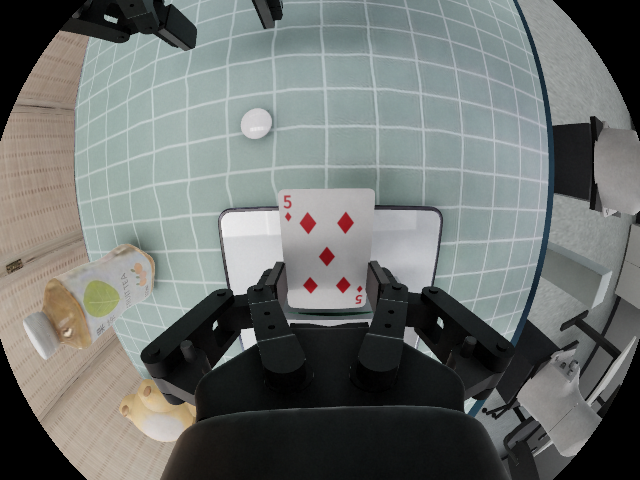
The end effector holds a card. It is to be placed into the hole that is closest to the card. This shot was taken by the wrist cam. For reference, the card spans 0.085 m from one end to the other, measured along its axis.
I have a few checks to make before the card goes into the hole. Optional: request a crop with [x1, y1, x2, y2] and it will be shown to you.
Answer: [230, 160, 440, 370]
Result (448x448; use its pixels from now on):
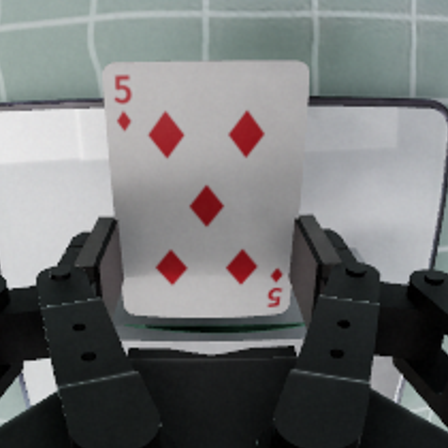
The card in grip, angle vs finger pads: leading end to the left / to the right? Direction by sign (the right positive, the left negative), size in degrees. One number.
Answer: 0
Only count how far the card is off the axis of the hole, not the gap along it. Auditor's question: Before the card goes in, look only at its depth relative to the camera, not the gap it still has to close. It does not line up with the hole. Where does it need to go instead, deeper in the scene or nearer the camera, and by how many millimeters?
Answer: Deeper in the scene, 2.2 mm
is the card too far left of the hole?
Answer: yes
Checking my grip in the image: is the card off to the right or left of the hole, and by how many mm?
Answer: Left, 6.6 mm
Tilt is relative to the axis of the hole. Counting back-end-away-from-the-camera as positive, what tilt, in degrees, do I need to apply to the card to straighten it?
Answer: 8 degrees
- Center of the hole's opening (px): [226, 329]
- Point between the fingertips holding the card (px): [206, 248]
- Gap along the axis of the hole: 6.9 mm
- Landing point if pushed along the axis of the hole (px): [206, 332]
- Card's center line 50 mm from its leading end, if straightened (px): [206, 173]
